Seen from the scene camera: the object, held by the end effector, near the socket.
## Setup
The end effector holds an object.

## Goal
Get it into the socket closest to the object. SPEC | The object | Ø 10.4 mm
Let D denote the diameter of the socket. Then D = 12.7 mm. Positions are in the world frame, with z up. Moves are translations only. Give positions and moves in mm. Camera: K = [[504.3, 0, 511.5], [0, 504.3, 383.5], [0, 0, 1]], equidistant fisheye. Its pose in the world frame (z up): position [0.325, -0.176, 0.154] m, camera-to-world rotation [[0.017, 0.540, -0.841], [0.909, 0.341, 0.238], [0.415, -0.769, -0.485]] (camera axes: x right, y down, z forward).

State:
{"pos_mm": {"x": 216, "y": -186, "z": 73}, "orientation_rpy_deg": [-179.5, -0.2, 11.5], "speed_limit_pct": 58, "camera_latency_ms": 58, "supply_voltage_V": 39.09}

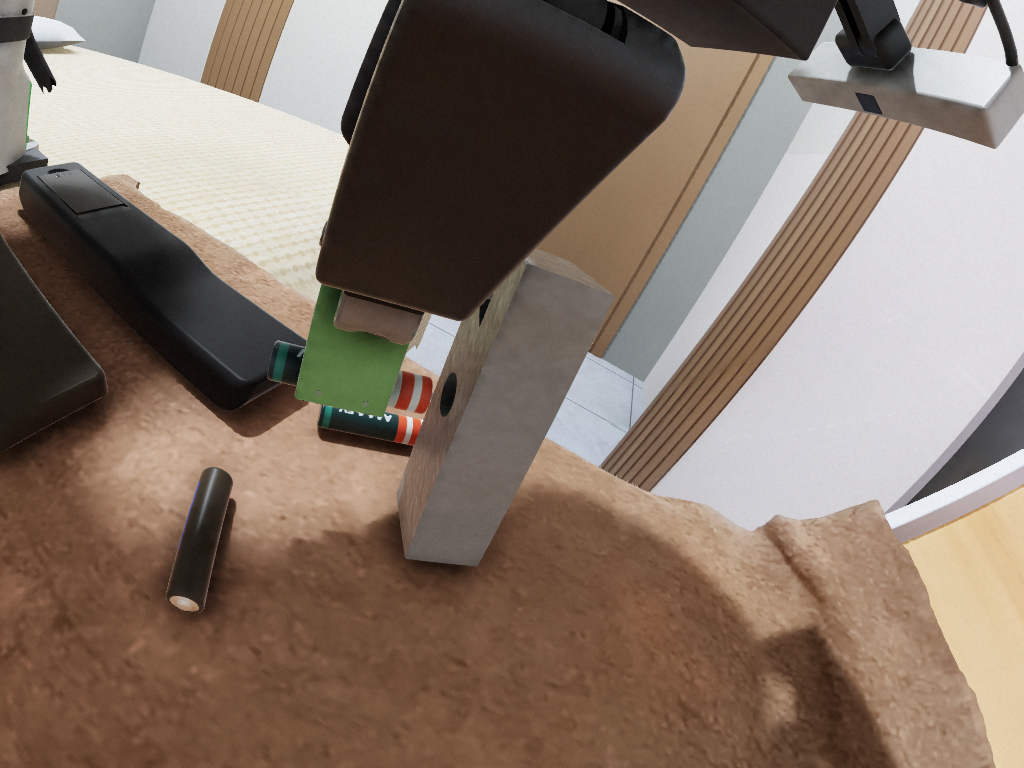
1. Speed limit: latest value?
58%
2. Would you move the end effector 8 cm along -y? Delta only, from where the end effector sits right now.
{"x": 0, "y": -80, "z": 0}
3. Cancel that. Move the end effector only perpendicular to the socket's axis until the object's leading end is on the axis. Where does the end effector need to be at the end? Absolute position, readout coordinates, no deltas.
{"x": 216, "y": -186, "z": 75}
